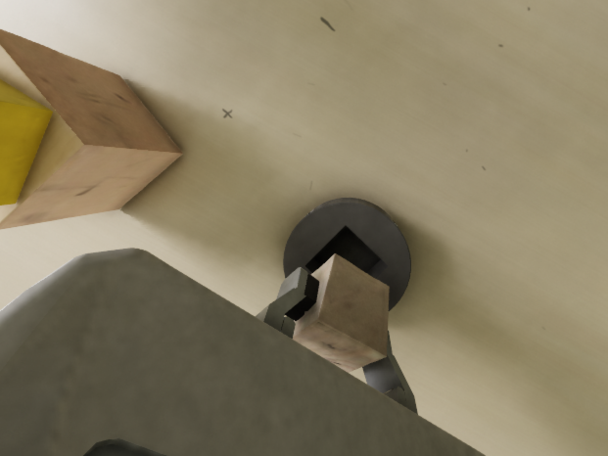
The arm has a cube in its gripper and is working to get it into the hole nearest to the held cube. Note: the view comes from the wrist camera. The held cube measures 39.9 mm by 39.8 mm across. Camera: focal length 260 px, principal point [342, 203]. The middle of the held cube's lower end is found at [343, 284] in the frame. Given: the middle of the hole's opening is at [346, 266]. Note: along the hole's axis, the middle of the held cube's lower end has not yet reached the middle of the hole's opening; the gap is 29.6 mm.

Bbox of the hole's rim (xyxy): [304, 225, 388, 305]
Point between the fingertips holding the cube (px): [337, 303]
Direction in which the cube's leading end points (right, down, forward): [0.17, -0.58, 0.80]
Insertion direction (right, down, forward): [0.06, -0.13, 0.99]
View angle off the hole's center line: 21.3 degrees
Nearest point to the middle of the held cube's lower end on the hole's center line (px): [344, 283]
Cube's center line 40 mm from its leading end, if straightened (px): [338, 322]

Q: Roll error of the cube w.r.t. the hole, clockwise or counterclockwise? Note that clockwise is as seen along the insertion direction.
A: Counterclockwise

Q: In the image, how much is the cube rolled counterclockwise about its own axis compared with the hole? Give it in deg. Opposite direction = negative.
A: +5.3

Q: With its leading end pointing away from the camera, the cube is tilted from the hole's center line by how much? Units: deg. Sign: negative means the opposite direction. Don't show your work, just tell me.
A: -28.7

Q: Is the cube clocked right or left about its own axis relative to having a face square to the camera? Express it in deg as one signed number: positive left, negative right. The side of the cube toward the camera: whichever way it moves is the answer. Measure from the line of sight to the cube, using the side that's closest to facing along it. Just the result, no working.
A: -28.2

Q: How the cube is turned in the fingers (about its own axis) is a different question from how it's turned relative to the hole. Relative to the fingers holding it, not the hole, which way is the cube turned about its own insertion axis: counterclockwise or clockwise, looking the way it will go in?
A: Counterclockwise

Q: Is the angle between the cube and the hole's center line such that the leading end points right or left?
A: Right

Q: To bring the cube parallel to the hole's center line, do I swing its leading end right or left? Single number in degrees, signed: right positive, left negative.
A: -3.5
